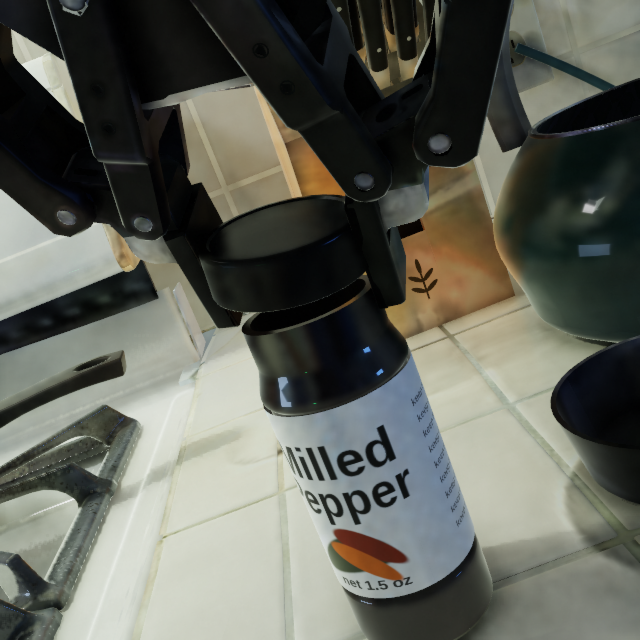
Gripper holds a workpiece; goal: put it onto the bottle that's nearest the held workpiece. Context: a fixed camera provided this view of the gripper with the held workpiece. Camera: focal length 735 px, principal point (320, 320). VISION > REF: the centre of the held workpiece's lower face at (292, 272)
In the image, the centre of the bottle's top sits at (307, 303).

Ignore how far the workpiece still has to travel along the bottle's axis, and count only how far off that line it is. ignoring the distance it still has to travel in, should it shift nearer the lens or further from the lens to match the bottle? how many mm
further from the lens, 5 mm

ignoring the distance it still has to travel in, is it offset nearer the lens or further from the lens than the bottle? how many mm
nearer the lens, 5 mm

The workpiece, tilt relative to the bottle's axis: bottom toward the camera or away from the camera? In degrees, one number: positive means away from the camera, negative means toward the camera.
11

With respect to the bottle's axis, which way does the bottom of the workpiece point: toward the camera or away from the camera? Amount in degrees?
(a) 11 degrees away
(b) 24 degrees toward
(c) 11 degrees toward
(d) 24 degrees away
a

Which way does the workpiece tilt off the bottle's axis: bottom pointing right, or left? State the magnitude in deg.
left, 5 degrees

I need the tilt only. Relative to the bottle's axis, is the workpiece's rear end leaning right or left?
right
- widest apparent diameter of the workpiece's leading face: 166 px
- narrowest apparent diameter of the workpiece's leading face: 62 px
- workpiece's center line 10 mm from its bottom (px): (282, 238)
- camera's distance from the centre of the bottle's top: 20.5 cm
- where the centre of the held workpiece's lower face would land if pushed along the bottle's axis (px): (306, 308)
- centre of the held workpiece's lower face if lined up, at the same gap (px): (293, 268)
